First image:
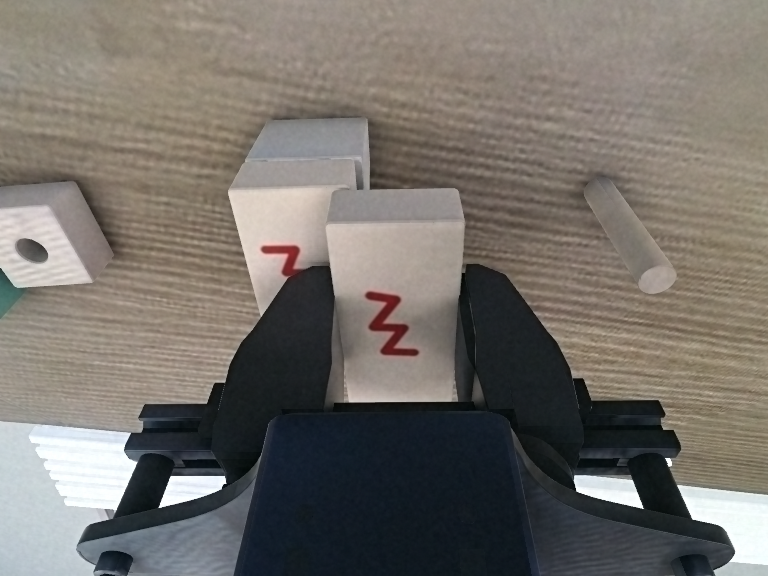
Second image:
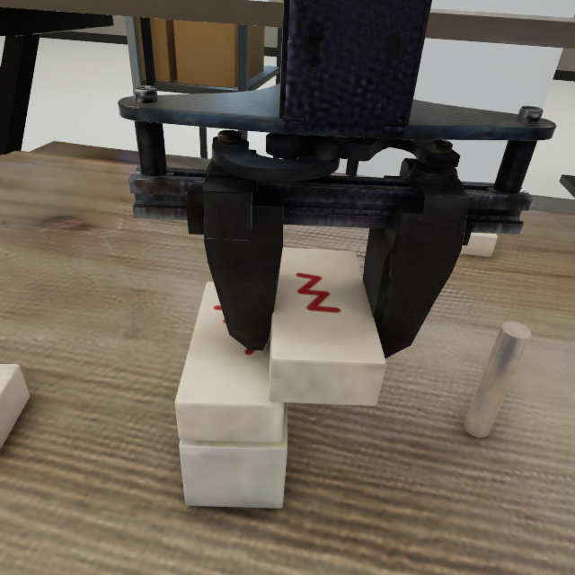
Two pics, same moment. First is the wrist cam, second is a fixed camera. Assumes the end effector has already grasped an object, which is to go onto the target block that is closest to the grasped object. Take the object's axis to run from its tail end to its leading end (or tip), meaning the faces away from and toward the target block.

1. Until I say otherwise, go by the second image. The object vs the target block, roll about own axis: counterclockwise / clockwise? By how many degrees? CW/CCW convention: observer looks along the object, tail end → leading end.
0°
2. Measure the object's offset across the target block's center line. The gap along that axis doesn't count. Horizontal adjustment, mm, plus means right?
-24 mm
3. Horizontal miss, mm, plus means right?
24 mm
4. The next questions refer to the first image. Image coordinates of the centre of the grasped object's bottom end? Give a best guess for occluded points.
(397,290)
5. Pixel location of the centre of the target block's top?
(306,289)
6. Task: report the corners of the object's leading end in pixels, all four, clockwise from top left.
(331,189), (458,185), (447,366), (351,367)
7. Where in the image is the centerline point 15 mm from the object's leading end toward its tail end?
(397,328)
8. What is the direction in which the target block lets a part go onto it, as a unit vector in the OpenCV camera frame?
[0.02, -0.63, 0.78]
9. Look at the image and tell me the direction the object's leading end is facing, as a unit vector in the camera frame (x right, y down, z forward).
[0.02, -0.62, 0.78]
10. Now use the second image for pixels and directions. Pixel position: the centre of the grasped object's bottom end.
(316,334)
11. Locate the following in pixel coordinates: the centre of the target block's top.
(238,332)
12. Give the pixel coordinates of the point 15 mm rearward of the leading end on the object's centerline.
(320,294)
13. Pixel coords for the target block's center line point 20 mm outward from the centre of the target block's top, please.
(238,278)
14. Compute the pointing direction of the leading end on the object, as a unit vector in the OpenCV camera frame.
[-0.06, 0.84, 0.53]
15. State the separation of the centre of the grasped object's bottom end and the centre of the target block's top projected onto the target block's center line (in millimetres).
1 mm
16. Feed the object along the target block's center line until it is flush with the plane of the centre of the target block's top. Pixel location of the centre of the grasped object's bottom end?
(315,336)
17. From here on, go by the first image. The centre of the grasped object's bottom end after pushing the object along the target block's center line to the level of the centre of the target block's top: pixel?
(397,288)
